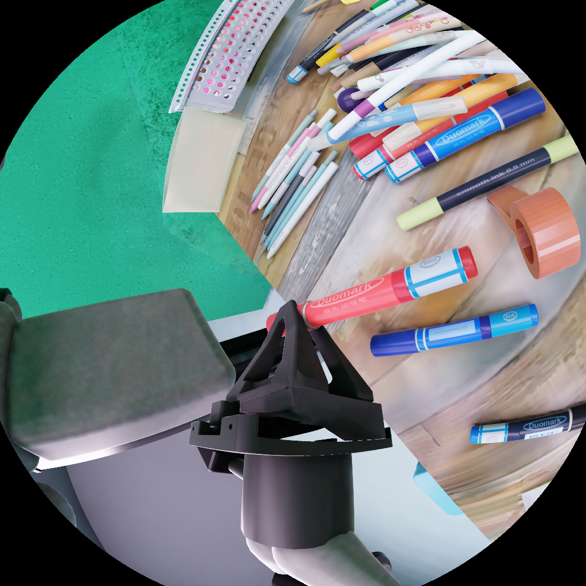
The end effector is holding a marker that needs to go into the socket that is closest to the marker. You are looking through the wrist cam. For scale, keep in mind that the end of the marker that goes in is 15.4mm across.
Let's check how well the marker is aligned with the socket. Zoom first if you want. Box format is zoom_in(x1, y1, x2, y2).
zoom_in(336, 110, 586, 360)
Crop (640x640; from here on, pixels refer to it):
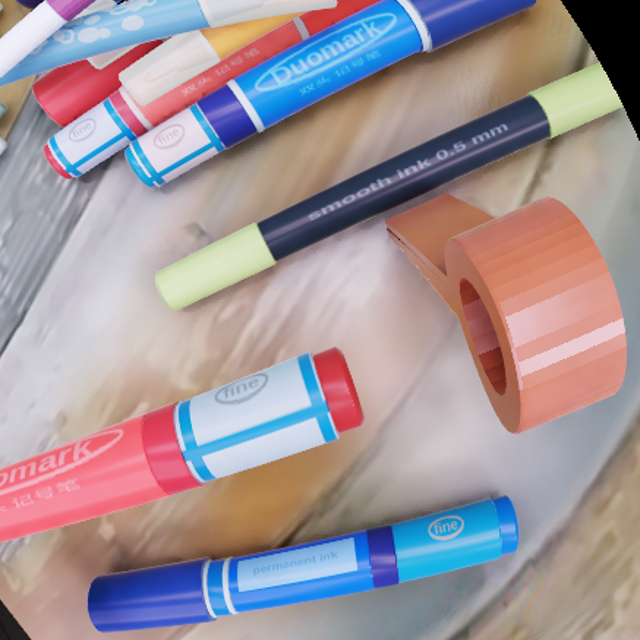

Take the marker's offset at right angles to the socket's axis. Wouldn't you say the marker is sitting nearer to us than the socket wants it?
Yes

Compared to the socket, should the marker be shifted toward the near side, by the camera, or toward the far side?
Toward the far side, 4 mm.

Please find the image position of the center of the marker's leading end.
[353, 383]

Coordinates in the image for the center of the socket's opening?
[483, 336]

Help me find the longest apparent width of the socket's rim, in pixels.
124 px

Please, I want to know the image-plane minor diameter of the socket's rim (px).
24 px

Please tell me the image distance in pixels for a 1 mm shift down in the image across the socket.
6.2

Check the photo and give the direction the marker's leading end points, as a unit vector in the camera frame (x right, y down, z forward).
[0.62, -0.28, -0.73]

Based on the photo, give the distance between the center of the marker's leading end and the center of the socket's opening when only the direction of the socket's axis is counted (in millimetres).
27 mm

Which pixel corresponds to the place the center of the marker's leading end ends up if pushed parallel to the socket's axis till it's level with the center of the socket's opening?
[486, 331]
